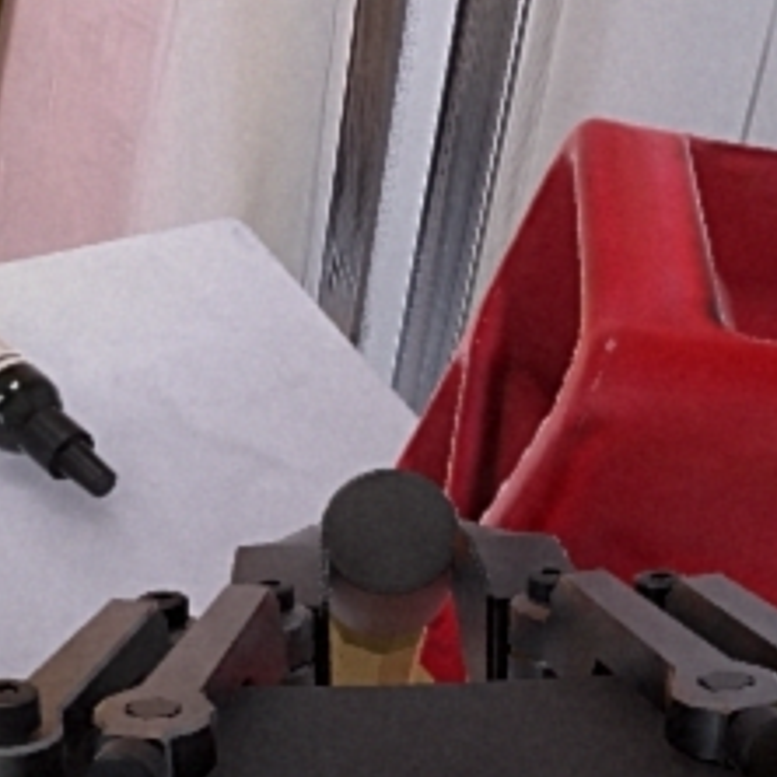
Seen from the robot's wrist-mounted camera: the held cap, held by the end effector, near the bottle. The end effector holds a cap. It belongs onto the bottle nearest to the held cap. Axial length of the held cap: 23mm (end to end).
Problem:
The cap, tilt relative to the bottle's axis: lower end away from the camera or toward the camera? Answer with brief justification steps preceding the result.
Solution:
If it were straight, the cap would be seen about 44° from end-on
It's seen about 20° from end-on
Its rear end leans 44 - 20 = 24° toward the camera, so its lower end points away from the camera
Final answer: away
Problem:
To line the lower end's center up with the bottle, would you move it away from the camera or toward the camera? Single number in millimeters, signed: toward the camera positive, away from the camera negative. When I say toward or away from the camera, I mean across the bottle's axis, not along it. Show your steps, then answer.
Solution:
Lower end at [386, 579], bottle at [378, 617]
Gap along the axis ≈ 6.7 mm
Pushed straight on, it lands at [380, 605]
Its miss has a component of 12.0 px away from the camera
Scale that way ≈ 4.22 px/mm
Offset = 12.0 / 4.22 = 2.8 mm
Final answer: 2.8
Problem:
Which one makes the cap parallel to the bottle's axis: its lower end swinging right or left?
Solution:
left
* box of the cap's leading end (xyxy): [321, 520, 450, 640]
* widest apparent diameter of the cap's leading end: 130 px
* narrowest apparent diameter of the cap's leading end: 119 px
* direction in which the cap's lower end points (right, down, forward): [0.06, 0.62, 0.79]
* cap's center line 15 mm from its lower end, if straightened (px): [399, 517]
